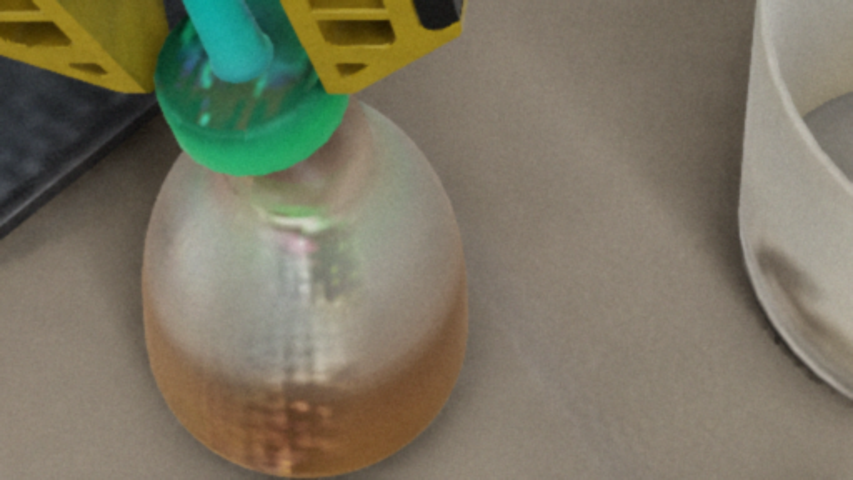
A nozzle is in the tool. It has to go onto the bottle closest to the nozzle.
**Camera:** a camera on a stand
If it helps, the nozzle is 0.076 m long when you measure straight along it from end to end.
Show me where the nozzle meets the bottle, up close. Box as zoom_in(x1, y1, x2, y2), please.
zoom_in(110, 0, 460, 350)
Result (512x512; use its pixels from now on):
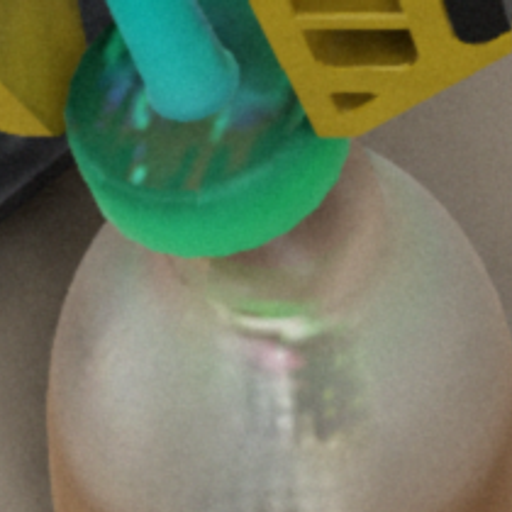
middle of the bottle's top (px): (271, 180)
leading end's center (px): (220, 145)
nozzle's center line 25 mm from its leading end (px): (164, 17)
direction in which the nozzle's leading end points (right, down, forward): [0.16, 0.49, 0.86]
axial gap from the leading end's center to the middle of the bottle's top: 6 mm
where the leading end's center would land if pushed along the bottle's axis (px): (223, 173)
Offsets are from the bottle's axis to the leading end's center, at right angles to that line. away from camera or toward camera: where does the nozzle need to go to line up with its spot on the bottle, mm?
toward camera, 2 mm
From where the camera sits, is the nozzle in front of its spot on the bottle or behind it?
behind
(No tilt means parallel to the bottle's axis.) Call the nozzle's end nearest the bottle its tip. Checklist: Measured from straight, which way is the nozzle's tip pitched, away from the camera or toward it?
The tip is pitched 2° toward the camera.
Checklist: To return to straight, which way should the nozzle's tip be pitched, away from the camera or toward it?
The tip should be pitched 2° away from the camera.
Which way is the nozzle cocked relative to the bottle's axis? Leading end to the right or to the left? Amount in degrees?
right, 11°
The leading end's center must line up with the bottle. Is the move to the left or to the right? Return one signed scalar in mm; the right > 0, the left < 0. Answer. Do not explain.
6
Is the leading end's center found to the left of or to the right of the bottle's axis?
left
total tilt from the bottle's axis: 11°
